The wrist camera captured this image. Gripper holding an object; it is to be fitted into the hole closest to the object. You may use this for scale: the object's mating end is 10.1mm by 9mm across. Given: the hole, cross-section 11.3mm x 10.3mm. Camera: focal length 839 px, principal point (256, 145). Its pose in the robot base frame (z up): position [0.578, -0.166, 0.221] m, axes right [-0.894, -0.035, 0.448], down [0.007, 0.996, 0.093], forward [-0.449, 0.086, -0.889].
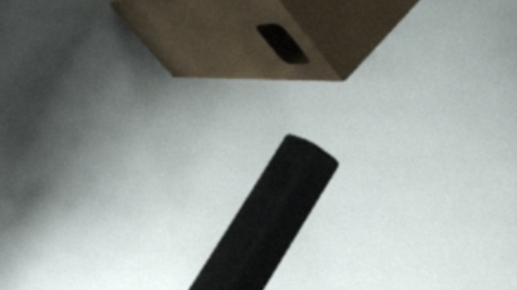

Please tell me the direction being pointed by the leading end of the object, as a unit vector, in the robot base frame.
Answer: [-0.52, -0.85, 0.08]
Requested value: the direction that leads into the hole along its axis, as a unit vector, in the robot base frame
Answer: [-0.71, -0.70, 0.00]
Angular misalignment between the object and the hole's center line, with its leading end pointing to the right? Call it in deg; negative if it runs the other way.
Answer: -11
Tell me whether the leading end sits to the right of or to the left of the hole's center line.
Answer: Right
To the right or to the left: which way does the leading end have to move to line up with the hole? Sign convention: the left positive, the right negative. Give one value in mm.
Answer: 17.7
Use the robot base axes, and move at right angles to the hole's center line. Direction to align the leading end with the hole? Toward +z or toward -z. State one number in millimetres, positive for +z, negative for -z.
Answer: -7.4
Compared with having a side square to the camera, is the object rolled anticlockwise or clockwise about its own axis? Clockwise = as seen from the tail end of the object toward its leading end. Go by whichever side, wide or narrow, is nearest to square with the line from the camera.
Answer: Clockwise
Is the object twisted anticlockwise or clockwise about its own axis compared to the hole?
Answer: Clockwise
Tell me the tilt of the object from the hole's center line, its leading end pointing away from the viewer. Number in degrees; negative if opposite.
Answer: -10
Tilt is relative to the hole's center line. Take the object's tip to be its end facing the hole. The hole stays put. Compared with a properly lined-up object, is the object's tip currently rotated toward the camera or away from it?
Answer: The tip is rotated 10° toward the camera.
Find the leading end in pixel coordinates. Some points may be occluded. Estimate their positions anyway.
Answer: (314, 147)
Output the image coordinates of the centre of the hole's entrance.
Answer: (282, 44)
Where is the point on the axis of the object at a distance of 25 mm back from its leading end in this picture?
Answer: (243, 261)
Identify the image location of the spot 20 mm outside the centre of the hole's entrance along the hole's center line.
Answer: (212, 117)
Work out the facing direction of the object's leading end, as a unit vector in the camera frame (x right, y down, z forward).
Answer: [0.53, -0.84, 0.09]
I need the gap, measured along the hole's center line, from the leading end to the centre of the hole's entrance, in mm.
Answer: 10.9 mm
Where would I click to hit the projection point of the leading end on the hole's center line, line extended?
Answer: (244, 83)
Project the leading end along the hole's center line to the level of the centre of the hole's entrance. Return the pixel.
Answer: (351, 106)
